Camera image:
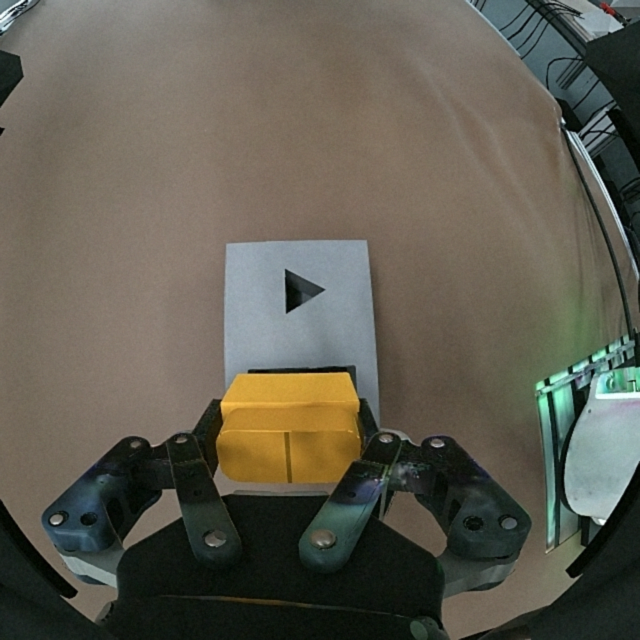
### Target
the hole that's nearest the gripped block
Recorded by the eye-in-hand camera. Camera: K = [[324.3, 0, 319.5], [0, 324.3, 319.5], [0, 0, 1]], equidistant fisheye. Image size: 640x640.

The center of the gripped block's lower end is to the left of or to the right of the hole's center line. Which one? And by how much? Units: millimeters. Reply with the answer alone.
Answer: 5.5 mm left
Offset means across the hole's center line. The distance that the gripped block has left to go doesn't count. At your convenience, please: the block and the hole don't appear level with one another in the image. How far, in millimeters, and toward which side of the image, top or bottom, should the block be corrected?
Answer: Toward the top, 1.5 mm
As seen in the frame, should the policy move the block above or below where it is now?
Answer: Above
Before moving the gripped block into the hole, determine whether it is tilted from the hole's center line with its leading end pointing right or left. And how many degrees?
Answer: 2° right
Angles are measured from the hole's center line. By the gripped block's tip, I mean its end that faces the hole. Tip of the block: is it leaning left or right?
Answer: Right.
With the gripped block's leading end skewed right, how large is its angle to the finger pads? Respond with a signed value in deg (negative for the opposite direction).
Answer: 0
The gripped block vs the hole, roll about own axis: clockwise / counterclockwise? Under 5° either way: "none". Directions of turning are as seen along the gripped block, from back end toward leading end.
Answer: none
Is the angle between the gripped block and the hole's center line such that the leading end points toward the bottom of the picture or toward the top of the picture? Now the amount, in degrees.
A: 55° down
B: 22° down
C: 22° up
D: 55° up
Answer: C
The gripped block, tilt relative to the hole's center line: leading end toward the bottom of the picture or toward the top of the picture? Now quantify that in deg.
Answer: 22° up
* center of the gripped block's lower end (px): (293, 399)
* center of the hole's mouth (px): (303, 395)
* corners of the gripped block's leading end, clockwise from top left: (236, 373), (349, 372), (348, 422), (242, 423)
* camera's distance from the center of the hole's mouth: 19.4 cm
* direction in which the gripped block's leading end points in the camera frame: [-0.04, -0.20, 0.98]
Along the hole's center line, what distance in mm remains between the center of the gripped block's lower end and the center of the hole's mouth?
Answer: Can't tell exactly from nearly end-on: roughly 6 to 26 mm. A look from the side would settle it.
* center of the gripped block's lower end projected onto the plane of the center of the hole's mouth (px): (293, 398)
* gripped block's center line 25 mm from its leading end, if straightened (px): (293, 403)
